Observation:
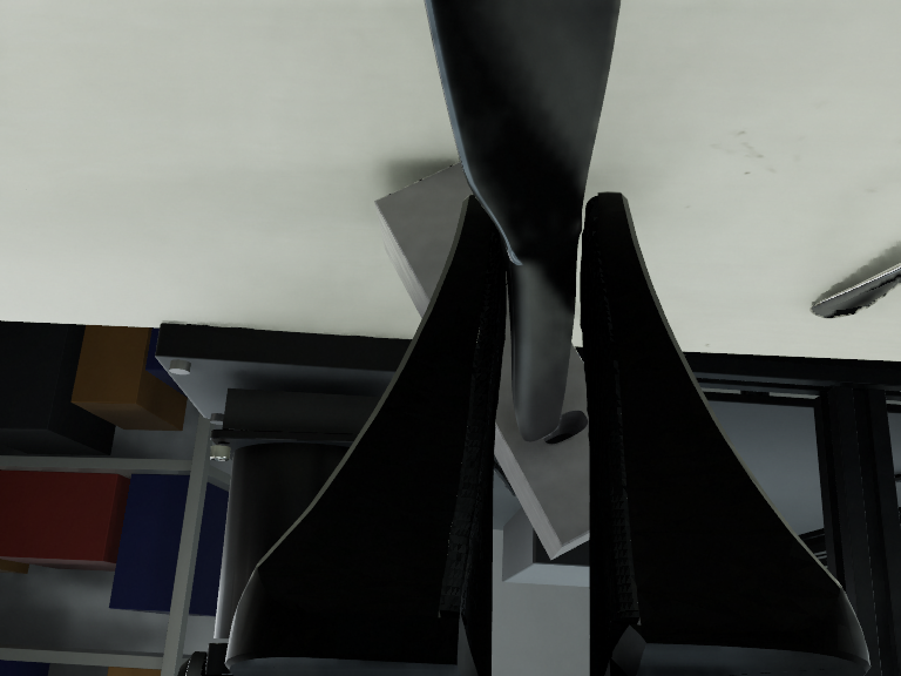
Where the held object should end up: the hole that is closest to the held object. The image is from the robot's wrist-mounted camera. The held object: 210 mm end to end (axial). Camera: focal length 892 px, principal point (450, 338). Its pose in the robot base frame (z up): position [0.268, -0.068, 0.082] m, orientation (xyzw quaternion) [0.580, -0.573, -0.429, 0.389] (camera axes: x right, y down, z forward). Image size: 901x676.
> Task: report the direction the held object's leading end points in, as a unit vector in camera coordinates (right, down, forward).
[0.09, 0.33, 0.94]
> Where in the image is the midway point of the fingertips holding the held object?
(542, 232)
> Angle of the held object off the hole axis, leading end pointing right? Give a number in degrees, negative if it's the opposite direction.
4
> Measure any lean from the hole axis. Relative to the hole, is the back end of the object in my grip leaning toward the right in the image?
No
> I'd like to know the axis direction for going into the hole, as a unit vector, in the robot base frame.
[-1.00, 0.00, 0.00]
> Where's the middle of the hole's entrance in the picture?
(564, 426)
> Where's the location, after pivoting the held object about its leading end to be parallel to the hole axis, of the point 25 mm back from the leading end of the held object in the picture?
(547, 402)
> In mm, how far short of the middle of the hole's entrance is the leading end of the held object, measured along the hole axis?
Unclear from nearly end-on: about 0 to 24 mm. A look from the side would help.
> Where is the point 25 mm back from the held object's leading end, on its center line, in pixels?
(539, 402)
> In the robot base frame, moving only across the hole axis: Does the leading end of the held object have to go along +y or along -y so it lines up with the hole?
-y
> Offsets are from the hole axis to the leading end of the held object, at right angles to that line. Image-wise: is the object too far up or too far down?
Too far down
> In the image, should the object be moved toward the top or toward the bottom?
Top
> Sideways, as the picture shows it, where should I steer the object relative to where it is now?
Further right
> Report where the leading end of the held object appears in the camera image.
(539, 429)
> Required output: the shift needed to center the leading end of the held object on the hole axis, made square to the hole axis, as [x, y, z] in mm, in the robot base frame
[0.0, -6.5, -2.1]
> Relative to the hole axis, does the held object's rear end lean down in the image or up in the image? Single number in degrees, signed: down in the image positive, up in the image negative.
0
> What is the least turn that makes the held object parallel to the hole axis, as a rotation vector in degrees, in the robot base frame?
[0, 0, -4]
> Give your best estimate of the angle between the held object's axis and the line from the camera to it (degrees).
13
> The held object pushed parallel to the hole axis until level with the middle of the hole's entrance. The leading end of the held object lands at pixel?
(538, 434)
